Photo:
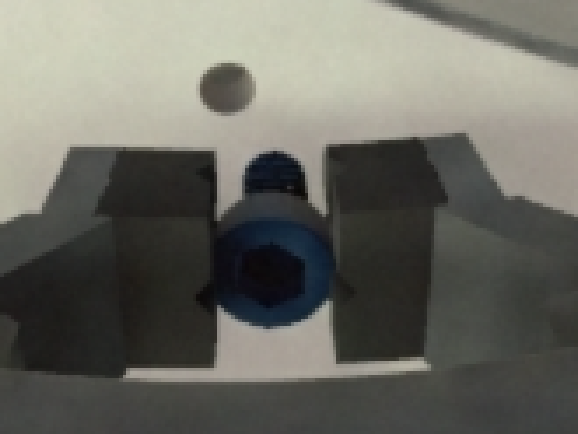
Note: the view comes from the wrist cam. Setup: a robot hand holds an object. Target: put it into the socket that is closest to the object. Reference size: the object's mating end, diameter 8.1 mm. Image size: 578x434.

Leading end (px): [274, 178]
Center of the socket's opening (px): [227, 88]
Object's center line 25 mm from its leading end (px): [272, 261]
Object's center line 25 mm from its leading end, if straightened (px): [303, 281]
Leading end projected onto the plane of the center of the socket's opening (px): [250, 88]
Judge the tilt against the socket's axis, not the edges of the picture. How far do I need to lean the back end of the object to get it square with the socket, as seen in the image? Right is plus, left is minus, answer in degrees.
5.8°
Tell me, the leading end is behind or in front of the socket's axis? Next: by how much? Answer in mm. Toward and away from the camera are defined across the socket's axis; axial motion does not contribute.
Behind, 0.8 mm
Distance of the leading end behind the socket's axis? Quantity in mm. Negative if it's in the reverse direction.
0.8
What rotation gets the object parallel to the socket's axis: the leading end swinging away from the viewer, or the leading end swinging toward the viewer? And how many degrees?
Toward, 7.0 degrees
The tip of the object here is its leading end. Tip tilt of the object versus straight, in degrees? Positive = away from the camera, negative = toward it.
+7.0°
